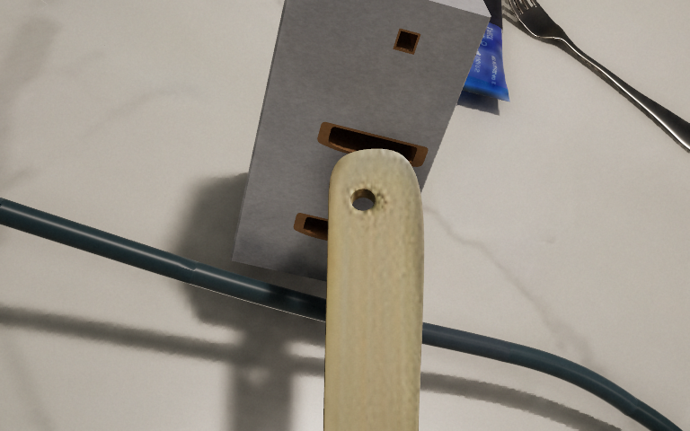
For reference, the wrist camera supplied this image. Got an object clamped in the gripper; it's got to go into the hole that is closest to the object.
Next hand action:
Tilt the object's rear end 29.6° toward the camera, pivoting on its leading end. Twist it 16.2° clockwise, as seen from its rear end. Shift the object 0.5 mm left and 2.5 mm away from the camera. Then guide it straight in.

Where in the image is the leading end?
[373, 152]

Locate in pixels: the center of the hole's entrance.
[372, 146]

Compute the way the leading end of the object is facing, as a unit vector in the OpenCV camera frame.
[0.01, -0.90, 0.44]

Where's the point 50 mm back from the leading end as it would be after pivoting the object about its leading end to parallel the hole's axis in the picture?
[375, 250]

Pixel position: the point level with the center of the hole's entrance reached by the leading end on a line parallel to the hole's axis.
[373, 140]
